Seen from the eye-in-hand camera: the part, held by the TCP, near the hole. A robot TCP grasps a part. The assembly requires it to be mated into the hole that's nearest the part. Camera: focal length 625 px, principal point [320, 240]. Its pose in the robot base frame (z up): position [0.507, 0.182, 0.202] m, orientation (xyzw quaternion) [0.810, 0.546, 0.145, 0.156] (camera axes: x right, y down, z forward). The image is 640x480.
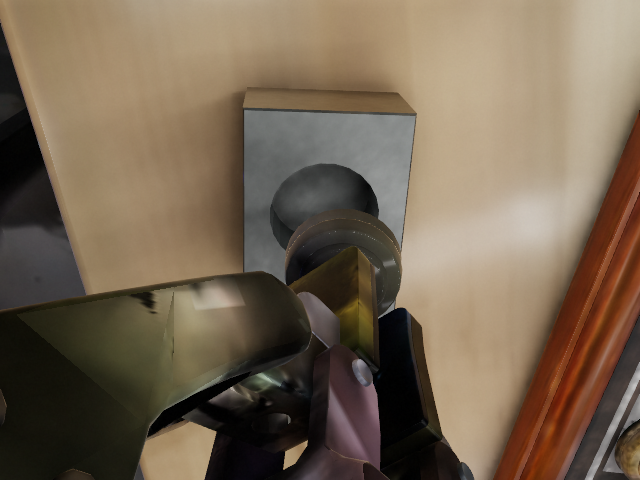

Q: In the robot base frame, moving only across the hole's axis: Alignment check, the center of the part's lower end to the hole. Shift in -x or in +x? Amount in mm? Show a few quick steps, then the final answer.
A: Move right ≈ -2.5 mm, along [0.18, 0.98, 0.00]
Move away from the camera ≈ -4.4 mm, along [0.98, -0.18, 0.00]
x: -2.5 × 0.18 + -4.4 × 0.98 = -4.8 mm
Answer: -x, 4.8 mm

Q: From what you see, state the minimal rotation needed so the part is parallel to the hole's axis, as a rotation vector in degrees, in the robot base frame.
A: [-6, -1, 0]

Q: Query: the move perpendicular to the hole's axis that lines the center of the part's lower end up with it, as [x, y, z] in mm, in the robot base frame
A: [-4.8, -1.7, 0.0]

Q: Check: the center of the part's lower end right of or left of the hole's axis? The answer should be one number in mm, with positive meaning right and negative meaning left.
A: +2.5

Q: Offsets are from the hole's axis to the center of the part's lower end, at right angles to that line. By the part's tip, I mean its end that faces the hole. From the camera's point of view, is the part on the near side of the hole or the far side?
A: The far side.

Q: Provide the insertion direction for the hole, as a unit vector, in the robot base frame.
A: [0.00, 0.00, -1.00]

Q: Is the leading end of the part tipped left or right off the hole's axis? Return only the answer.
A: right

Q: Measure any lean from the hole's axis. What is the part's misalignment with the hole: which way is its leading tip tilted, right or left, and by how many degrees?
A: Right, 6 degrees

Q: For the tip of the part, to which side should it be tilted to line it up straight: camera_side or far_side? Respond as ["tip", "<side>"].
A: ["tip", "far_side"]

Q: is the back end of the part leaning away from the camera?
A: yes
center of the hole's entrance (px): [324, 215]
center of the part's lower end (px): [343, 261]
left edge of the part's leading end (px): [286, 269]
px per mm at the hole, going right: 3.4
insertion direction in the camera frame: [-0.06, -0.41, 0.91]
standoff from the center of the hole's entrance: 23.0 mm
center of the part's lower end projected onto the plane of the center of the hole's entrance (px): [335, 227]
